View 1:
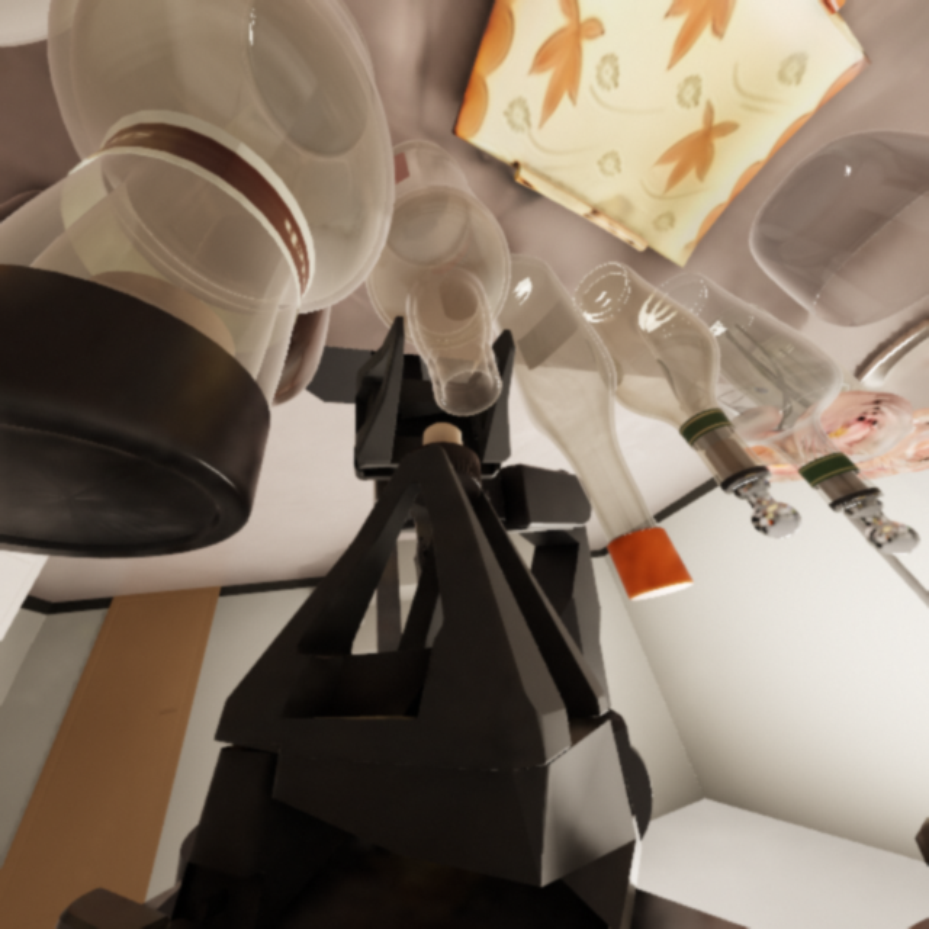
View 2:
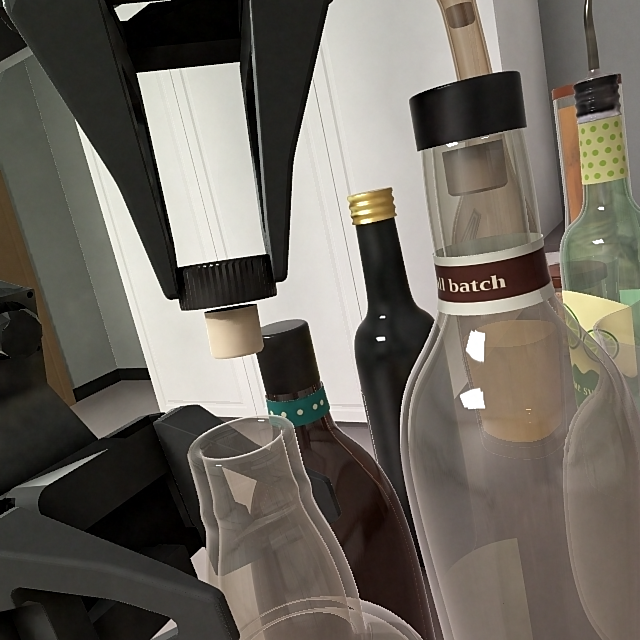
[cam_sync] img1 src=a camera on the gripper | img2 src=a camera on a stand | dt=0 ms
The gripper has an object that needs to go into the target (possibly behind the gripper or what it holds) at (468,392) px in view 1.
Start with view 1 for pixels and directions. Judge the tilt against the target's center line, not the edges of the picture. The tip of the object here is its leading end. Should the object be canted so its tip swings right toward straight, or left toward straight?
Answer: Left
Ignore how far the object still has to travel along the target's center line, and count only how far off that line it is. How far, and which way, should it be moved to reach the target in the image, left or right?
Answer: 14.6 mm right
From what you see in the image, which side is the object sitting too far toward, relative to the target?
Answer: The left
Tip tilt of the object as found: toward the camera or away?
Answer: As found, the tip is tilted 2° away from the camera.
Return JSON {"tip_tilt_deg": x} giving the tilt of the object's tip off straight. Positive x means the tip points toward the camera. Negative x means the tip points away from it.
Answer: {"tip_tilt_deg": -2}
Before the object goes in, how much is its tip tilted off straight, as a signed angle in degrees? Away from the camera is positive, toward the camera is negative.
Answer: +2°
